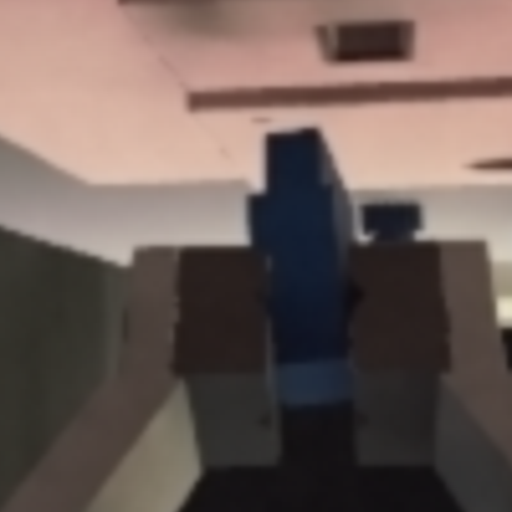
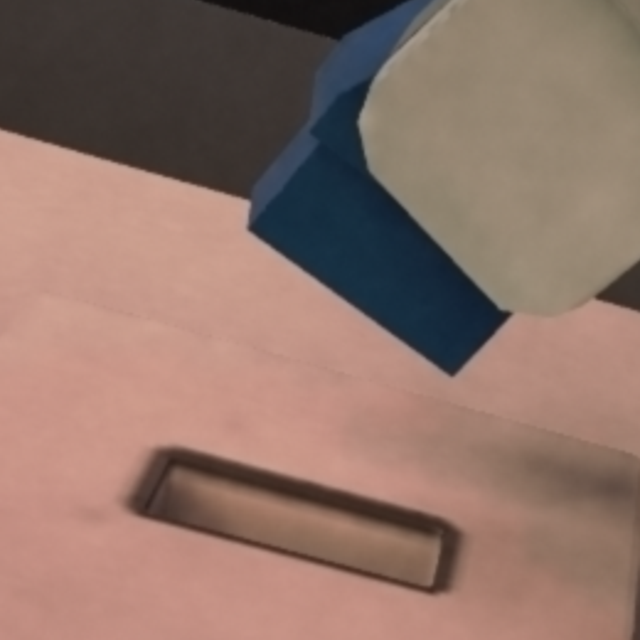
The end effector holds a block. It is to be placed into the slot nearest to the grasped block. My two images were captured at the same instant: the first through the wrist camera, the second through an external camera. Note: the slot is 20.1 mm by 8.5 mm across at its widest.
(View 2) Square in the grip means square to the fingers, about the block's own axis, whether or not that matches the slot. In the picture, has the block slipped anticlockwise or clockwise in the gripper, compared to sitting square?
anticlockwise

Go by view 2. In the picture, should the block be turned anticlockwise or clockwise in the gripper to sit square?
clockwise

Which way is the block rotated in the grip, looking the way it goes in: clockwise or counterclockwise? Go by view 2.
counterclockwise

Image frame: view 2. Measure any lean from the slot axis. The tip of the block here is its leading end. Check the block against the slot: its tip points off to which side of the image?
Left

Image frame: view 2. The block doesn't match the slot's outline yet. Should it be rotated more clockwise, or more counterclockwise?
It should be rotated more clockwise.

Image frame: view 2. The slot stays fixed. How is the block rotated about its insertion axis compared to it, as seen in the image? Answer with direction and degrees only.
counterclockwise 10 degrees

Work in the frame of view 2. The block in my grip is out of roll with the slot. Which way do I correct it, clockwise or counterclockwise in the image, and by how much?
Clockwise, by 10°.

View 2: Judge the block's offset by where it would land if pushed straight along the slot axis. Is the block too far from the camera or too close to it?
Too far from the camera, by 7.3 mm.

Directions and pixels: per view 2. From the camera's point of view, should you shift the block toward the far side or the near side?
The near side

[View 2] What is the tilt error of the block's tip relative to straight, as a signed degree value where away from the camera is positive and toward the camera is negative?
+3°

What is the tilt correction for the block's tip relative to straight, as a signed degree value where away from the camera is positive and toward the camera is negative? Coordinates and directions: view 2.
-3°
